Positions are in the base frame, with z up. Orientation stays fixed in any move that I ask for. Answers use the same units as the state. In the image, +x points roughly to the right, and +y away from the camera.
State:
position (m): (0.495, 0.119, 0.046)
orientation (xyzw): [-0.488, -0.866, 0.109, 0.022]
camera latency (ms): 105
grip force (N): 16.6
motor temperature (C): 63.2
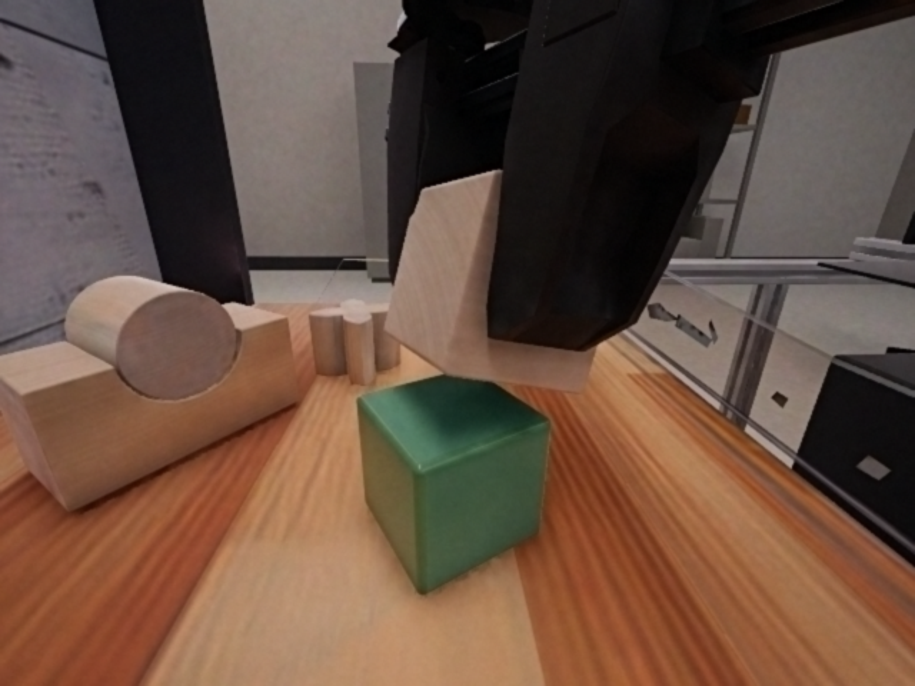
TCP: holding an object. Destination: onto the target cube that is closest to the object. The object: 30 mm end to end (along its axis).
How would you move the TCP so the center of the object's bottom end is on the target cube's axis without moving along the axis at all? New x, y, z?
(0.490, 0.118, 0.046)
